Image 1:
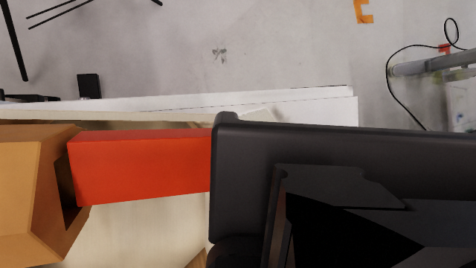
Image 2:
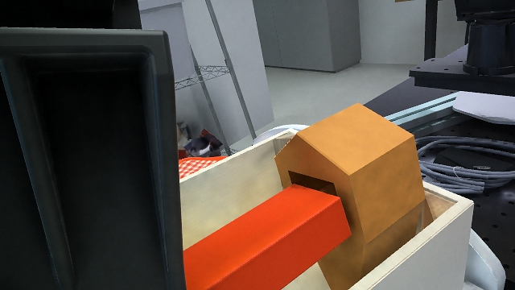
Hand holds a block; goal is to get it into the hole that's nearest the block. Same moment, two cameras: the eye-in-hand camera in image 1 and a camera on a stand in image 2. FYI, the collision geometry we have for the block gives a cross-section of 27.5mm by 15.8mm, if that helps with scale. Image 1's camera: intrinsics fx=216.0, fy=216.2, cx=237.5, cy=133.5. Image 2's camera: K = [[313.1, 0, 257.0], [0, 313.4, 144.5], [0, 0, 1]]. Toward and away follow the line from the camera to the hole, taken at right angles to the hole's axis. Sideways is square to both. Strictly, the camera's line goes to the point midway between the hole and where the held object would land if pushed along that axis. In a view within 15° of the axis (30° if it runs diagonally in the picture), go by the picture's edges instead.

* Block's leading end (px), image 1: (78, 167)
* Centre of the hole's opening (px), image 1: (70, 187)
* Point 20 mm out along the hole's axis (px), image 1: (123, 182)
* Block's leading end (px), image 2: (321, 207)
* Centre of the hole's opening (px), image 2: (313, 195)
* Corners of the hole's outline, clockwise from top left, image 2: (287, 170), (333, 183), (344, 224), (298, 204)
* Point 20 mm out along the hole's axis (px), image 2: (275, 218)
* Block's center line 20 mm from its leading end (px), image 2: (280, 234)
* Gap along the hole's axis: 4 mm
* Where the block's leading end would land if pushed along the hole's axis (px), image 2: (327, 202)
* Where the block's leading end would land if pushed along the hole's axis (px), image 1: (68, 168)
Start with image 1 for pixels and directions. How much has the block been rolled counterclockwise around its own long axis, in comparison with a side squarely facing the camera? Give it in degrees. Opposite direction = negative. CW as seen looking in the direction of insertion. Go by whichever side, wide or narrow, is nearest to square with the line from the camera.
+23.3
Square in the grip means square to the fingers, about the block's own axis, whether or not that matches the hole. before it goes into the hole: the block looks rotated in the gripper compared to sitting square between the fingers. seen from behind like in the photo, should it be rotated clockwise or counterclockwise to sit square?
counterclockwise
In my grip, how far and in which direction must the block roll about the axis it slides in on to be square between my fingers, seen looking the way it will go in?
3.2° counterclockwise
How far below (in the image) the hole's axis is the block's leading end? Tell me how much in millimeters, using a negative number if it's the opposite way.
-8
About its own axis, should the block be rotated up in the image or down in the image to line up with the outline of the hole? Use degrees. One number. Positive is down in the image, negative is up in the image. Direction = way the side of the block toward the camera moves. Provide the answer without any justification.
-1.7
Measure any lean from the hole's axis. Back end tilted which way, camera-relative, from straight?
Away from the camera.
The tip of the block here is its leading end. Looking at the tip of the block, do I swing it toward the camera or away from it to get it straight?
Away
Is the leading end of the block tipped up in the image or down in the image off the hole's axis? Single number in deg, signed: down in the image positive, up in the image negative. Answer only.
+0.4
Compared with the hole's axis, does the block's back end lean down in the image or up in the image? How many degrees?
0.4° up
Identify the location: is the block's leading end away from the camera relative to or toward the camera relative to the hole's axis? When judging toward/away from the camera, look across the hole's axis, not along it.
Toward
